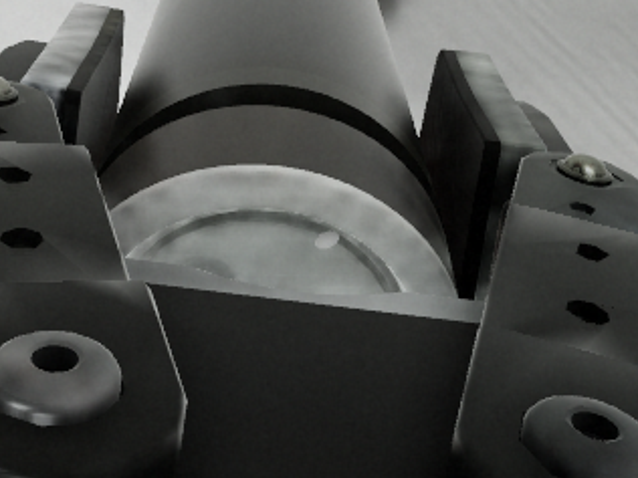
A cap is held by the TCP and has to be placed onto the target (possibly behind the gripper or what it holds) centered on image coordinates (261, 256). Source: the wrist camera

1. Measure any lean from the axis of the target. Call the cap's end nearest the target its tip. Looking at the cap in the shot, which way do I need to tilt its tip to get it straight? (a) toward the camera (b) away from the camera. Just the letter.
b
